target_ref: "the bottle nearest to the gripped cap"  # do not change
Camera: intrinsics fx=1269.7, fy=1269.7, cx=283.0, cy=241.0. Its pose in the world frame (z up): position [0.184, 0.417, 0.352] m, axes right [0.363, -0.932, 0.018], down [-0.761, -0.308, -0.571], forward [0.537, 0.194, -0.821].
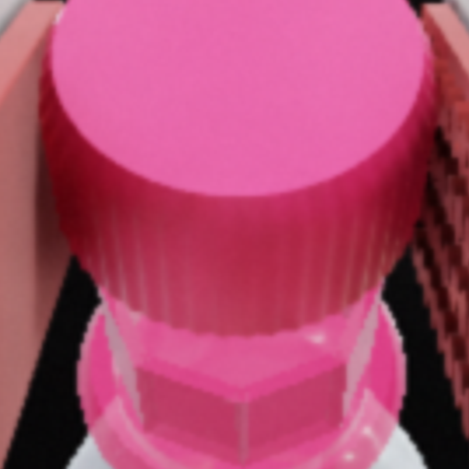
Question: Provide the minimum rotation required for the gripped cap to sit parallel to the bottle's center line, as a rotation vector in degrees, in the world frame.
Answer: [-1, 0, 0]

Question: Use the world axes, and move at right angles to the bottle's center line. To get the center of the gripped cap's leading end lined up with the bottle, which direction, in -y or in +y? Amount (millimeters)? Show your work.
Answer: Move right ≈ 0.0 mm, along [0.39, -0.92, 0.00]
Move away from the camera ≈ -3.6 mm, along [0.92, 0.39, 0.00]
y: 0.0 × -0.92 + -3.6 × 0.39 = -1.4 mm
=> -y, 1.4 mm

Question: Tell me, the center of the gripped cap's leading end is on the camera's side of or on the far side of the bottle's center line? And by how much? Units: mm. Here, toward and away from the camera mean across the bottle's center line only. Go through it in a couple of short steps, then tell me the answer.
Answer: Bottom at [238, 180], bottle at [240, 274]
Gap along the axis ≈ 8.8 mm
Pushed straight on, it lands at [239, 240]
Its miss has a component of 34.3 px away from the camera
Scale that way ≈ 9.4 px/mm
Offset = 34.3 / 9.4 = 3.6 mm
=> Far side, 3.6 mm

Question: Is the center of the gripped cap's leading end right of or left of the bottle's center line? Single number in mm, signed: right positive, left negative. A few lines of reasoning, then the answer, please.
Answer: Bottom at [238, 180], bottle at [240, 274]
Gap along the axis ≈ 8.8 mm
Pushed straight on, it lands at [239, 240]
Its miss has a component of 0.3 px left
Scale that way ≈ 11.35 px/mm
Offset = 0.3 / 11.35 = 0.0 mm
=> 0.0

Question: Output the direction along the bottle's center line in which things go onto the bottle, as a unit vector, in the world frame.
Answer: [0.00, 0.00, -1.00]
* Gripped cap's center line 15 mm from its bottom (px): [238, 56]
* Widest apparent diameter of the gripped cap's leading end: 365 px
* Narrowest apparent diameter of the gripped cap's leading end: 291 px
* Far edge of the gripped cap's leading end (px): [236, 45]
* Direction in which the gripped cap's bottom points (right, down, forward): [-0.03, 0.57, 0.82]
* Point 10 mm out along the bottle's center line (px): [239, 207]
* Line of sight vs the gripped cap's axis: 37°
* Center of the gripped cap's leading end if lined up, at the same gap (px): [239, 215]
